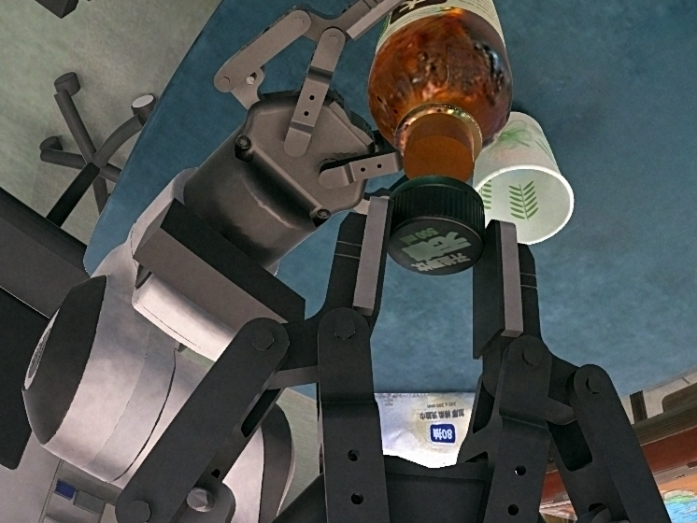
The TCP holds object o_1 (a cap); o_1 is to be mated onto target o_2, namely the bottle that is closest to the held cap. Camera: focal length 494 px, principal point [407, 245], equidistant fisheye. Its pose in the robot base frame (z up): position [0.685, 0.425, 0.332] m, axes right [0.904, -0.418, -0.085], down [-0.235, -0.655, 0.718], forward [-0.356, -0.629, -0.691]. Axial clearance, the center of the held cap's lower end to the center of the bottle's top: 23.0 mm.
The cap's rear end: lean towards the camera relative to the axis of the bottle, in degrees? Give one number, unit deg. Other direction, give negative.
-8
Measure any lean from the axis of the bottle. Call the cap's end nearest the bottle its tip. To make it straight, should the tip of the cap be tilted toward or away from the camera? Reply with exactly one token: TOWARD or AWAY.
AWAY
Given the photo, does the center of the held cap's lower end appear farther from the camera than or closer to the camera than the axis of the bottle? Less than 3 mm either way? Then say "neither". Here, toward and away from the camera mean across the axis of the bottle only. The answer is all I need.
neither
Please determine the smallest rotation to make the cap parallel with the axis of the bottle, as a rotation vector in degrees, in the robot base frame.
[-7, 2, 0]
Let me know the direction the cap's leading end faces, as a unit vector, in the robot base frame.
[0.04, 0.13, -0.99]
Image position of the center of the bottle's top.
[438, 165]
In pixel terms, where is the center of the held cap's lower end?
[435, 208]
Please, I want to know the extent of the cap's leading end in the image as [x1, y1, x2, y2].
[387, 174, 484, 237]
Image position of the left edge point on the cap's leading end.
[387, 206]
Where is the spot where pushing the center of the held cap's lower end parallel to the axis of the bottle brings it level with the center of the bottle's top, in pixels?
[438, 165]
